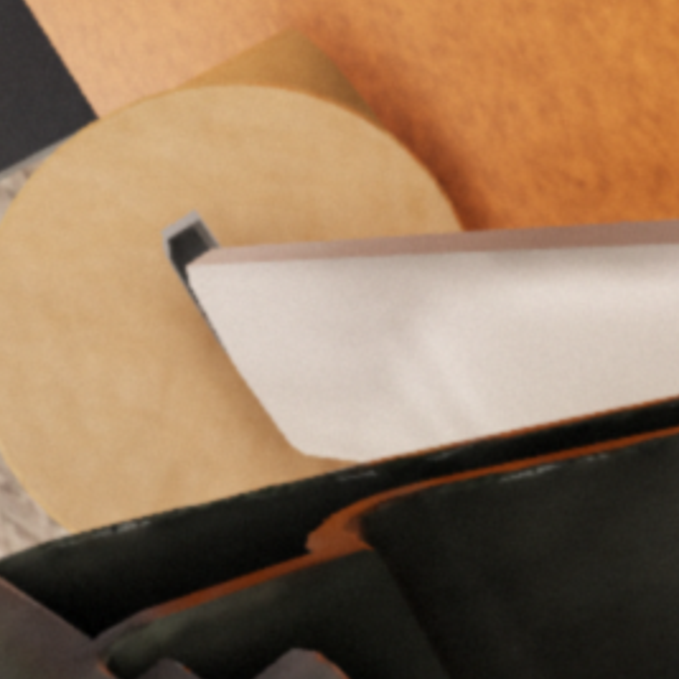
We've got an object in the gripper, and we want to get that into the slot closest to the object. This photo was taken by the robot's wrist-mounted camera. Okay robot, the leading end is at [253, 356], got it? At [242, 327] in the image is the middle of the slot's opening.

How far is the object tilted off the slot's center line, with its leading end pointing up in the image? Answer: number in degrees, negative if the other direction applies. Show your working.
Leading end at [253, 356]
50 mm back along its center line: [476, 371]
If it were straight, that would be at [317, 362]
The difference has a component of 10.9 px down in the image
At about 10.32 px/mm, that's 10.9 / 10.32 = 1.1 mm
Its tail end leans asin(1.1 / 50) = 1° that way, so its leading end points up in the image
=> 1
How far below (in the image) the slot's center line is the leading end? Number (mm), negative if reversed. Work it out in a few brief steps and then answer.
Leading end at [253, 356], slot at [242, 327]
Gap along the axis ≈ 14.1 mm
Pushed straight in, it lands at [240, 355]
Its miss has a component of 28.4 px down in the image
Scale that way ≈ 7.72 px/mm
Offset = 28.4 / 7.72 = 3.7 mm
=> 3.7
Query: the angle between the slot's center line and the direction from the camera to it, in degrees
6°
